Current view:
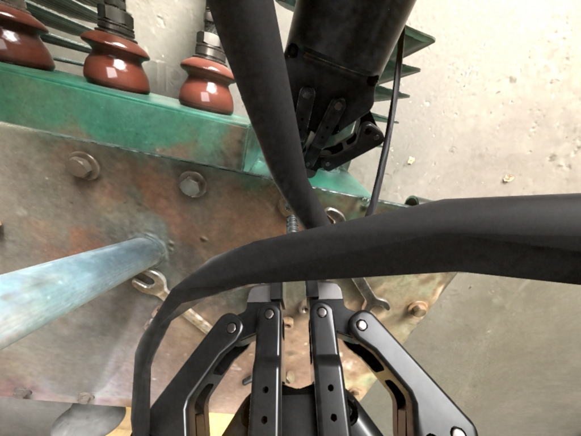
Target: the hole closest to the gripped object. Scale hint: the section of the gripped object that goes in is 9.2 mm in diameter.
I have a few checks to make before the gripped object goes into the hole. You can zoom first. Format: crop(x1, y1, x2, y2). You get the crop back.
crop(230, 160, 330, 260)
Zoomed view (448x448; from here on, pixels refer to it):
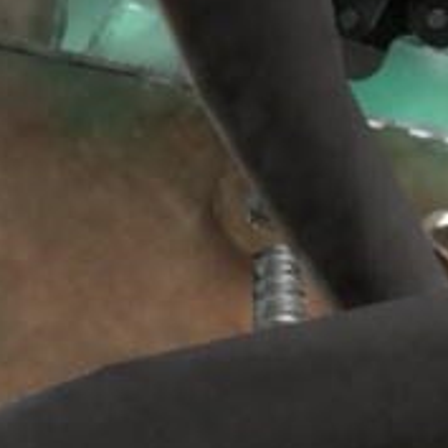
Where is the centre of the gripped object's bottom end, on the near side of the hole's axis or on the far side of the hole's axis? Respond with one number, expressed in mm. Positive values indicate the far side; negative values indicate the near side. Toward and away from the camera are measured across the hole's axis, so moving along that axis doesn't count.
-1.6
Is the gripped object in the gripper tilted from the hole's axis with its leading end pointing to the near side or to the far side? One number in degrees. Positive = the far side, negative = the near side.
-2.7
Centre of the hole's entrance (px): [272, 208]
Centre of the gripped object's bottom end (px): [277, 264]
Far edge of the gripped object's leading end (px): [278, 285]
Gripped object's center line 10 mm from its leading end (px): [278, 294]
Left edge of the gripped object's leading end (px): [252, 265]
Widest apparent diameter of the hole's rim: 54 px
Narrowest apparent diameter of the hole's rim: 49 px
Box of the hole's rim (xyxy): [245, 183, 299, 232]
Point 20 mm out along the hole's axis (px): [275, 254]
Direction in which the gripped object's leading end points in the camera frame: [-0.02, -0.52, 0.86]
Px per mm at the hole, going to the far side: 4.4
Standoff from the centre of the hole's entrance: 26.8 mm
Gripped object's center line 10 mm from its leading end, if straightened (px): [278, 292]
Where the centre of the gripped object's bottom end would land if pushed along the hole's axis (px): [274, 201]
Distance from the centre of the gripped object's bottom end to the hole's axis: 1.7 mm
